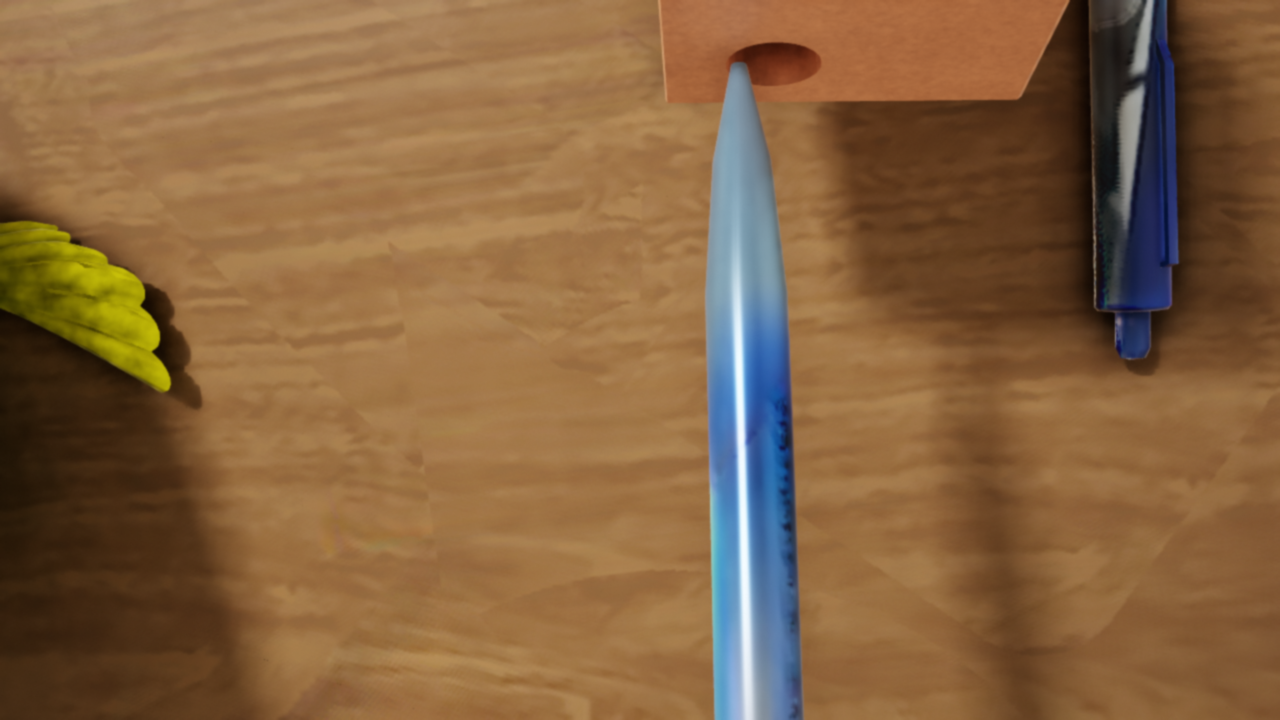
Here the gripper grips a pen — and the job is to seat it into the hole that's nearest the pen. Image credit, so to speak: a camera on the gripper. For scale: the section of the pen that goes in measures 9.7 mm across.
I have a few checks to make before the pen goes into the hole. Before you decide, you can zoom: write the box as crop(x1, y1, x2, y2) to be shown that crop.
crop(530, 0, 910, 380)
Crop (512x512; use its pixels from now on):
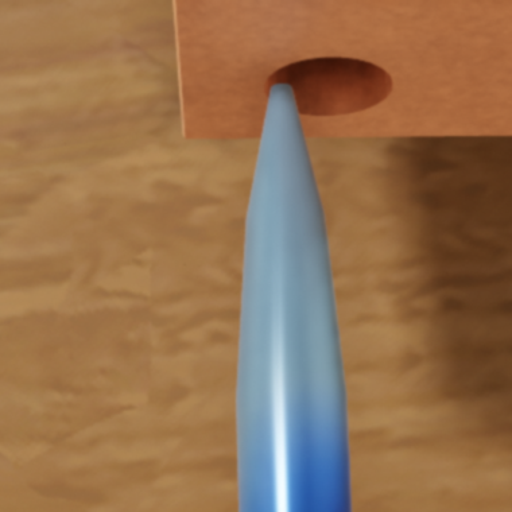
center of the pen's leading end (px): [281, 88]
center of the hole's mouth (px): [328, 87]
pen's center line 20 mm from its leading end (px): [287, 292]
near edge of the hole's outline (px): [328, 56]
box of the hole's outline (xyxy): [263, 57, 393, 115]
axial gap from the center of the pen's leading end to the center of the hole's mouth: 2.4 mm
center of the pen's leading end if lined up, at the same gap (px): [328, 111]
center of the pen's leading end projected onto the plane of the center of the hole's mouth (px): [281, 64]
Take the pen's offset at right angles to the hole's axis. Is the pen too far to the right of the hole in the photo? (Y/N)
N
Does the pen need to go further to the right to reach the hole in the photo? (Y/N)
Y
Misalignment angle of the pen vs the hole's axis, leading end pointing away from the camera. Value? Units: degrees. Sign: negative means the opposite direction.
1
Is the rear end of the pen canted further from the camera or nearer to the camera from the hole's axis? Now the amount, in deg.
1 degree nearer
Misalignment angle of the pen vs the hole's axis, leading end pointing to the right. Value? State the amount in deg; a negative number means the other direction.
-1
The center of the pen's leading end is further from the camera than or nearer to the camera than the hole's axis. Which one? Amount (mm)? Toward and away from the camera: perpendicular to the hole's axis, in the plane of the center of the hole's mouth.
5.0 mm nearer
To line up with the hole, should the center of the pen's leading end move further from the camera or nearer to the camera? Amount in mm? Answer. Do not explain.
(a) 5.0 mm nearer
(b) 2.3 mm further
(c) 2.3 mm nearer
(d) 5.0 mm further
d
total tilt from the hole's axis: 1 degree
